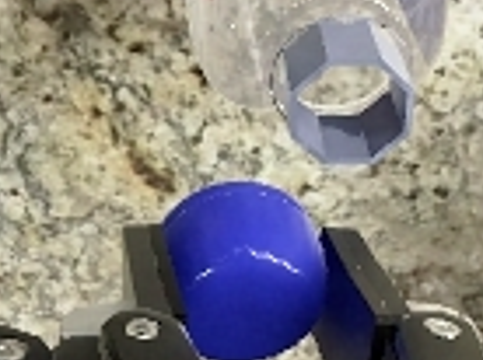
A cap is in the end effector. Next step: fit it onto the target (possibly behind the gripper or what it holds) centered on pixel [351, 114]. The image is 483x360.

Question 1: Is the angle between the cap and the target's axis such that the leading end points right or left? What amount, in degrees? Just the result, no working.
left, 6°
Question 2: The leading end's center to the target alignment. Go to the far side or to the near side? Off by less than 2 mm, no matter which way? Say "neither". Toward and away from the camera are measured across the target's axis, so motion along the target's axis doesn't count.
near side
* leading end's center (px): (232, 242)
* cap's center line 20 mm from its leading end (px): (248, 315)
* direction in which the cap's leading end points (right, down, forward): [-0.04, -0.67, 0.74]
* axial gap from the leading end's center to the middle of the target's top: 17.9 mm
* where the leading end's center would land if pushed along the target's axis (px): (229, 186)
